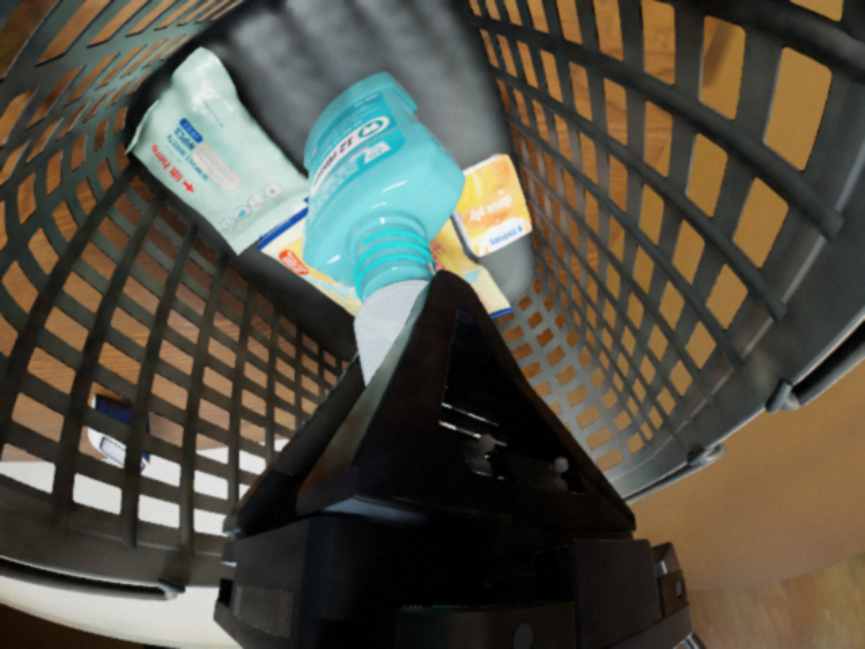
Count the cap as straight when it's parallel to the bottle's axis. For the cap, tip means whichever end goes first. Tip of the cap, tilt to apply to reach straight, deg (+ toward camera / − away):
-6°
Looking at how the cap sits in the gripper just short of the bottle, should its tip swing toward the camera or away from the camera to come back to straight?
Its tip should swing 6° away from the camera.
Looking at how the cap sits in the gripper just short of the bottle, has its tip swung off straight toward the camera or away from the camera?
Its tip has swung 6° toward the camera.
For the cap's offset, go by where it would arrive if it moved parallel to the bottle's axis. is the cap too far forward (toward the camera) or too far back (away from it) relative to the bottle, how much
too far back, 3 mm
